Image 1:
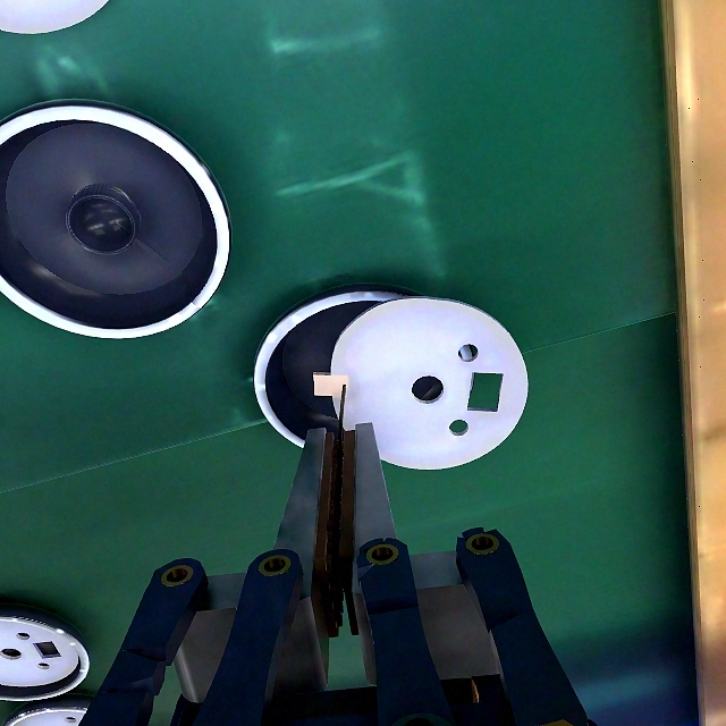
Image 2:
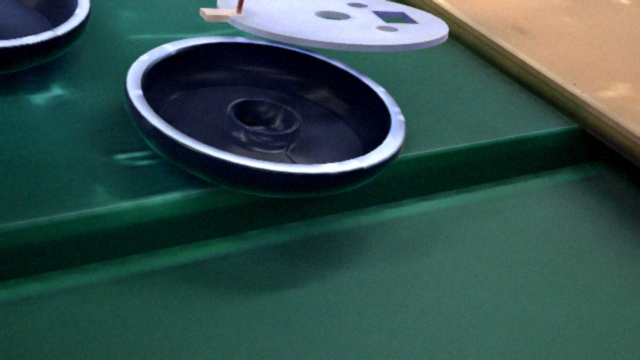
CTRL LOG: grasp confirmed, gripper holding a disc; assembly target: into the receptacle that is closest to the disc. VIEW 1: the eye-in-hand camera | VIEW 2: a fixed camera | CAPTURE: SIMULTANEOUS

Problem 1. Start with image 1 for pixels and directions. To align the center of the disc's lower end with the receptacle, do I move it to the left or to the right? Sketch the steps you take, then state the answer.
Leading end at (419, 388), receptacle at (365, 382)
Gap along the axis ≈ 15.7 mm
Pushed straight in, it lands at (413, 353)
Its miss has a component of 51.9 px to the right
Scale that way ≈ 3.37 px/mm
Offset = 51.9 / 3.37 = 15.4 mm
So: Left
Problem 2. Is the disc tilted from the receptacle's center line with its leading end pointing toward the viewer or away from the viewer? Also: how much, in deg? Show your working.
If it were straight, the disc would be seen about 41° from end-on
It's seen about 30° from end-on
Its tail end leans 41 - 30 = 11° toward the viewer, so its leading end points away from the viewer
So: 11° away
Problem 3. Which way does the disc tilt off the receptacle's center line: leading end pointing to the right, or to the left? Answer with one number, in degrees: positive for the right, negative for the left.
1
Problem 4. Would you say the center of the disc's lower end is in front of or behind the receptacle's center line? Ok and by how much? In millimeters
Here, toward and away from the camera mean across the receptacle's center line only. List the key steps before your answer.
Image 1: leading end at (419, 388), receptacle at (365, 382)
Image 2: leading end at (324, 22), receptacle at (268, 98)
Let g be the gap along the axis, d the offset away from image 1's camera, and s the offset to the right in image 1
s ≈ 15.4 mm
In image 1 it looks 3.0 mm out along the axis: 0.64 g + 0.76 d - 0.04 s = 3.0
In image 2 it looks 20.5 mm out along the axis: 0.9 g - 0.39 d + 0.2 s = 20.5
Solving: g = 15.7 mm, d = -8.5 mm
So: 8.5 mm in front
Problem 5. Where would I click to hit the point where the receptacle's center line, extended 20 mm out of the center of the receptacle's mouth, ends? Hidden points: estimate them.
(369, 428)
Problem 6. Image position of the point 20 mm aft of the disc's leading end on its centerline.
(426, 427)
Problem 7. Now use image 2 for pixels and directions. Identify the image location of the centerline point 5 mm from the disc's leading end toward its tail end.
(326, 1)
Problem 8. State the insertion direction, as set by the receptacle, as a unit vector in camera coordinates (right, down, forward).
[-0.19, 0.85, 0.50]
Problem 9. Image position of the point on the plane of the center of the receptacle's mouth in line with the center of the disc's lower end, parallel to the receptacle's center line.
(312, 80)
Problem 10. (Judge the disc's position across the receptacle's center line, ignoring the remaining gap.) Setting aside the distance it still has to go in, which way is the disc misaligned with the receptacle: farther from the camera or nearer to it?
Farther
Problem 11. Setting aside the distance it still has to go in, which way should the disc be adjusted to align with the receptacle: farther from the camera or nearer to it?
Nearer
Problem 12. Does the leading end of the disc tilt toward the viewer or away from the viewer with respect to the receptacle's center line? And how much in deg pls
9° toward
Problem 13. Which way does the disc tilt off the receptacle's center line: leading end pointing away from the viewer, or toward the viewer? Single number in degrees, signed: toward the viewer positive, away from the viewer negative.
9
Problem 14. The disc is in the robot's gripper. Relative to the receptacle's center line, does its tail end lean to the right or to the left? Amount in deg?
6° left
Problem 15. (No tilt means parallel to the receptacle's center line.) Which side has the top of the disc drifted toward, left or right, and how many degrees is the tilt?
Left, 6°
